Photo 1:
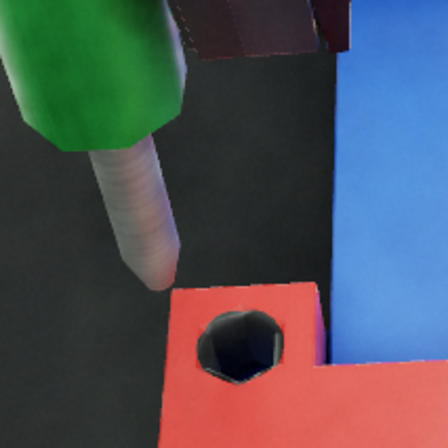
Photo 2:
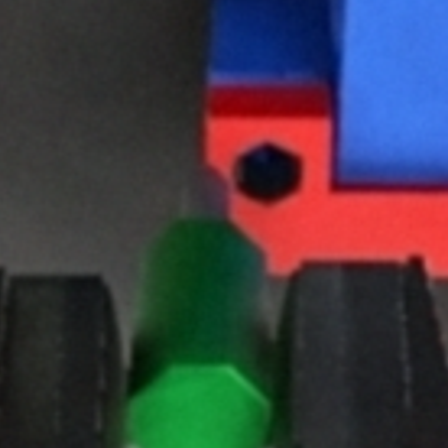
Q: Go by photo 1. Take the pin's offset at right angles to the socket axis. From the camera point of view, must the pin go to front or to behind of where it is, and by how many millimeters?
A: To front, 6 mm

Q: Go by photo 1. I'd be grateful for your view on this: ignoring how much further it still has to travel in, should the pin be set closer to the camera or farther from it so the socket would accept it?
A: closer

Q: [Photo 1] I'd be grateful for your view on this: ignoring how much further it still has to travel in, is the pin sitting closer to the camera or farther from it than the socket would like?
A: farther

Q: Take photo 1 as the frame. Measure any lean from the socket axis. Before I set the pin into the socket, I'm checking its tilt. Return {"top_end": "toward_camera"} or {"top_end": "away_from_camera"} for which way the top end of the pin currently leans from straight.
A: {"top_end": "away_from_camera"}

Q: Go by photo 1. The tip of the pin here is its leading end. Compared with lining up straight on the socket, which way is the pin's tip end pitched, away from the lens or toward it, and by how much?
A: Toward the lens, 3°

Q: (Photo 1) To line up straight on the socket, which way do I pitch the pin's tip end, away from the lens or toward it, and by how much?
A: Away from the lens, 3°

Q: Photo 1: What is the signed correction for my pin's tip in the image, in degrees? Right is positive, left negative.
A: 2°

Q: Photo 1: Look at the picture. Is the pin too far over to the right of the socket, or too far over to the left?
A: left
